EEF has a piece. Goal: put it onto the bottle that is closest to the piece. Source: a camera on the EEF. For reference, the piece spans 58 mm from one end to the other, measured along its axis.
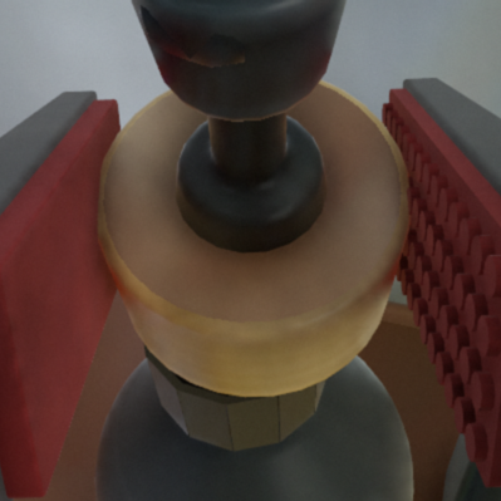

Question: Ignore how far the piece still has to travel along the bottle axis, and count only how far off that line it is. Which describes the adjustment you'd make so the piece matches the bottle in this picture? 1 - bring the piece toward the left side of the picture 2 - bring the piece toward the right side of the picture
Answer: 1
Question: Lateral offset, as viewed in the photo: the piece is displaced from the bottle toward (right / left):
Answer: Right
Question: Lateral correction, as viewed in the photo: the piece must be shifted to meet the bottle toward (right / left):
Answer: Left
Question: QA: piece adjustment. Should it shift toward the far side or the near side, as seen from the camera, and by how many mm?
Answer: Far side, 5.2 mm
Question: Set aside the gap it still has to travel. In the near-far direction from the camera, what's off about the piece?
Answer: It's too near the camera.
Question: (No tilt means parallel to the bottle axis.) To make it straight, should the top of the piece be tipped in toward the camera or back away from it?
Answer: It should be tipped 8.4 degrees back away from the camera.
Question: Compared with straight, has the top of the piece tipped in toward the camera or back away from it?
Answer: It has tipped 8.4 degrees in toward the camera.
